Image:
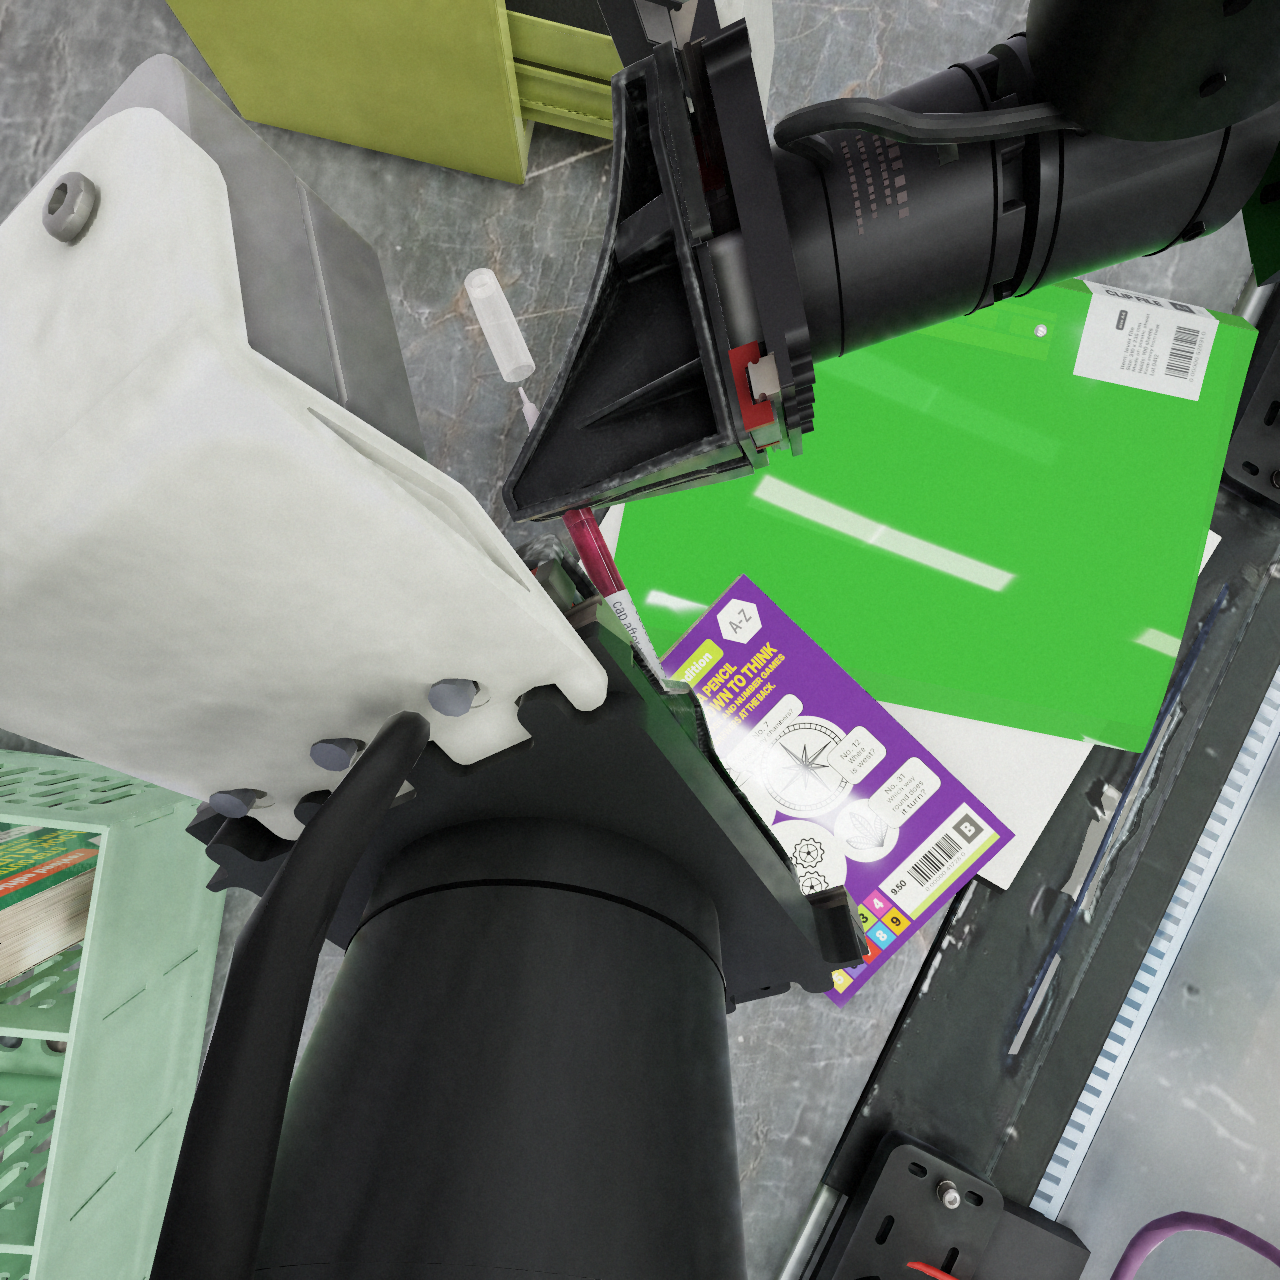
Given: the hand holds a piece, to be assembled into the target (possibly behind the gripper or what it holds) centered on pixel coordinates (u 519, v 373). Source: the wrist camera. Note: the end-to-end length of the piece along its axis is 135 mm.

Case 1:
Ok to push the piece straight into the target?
Yes. It's lined up and straight, so push it straight in.
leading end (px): [519, 388]
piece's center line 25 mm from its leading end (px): [550, 455]
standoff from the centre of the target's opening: 4.1 mm
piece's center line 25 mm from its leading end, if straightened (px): [549, 456]
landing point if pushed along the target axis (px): [515, 376]
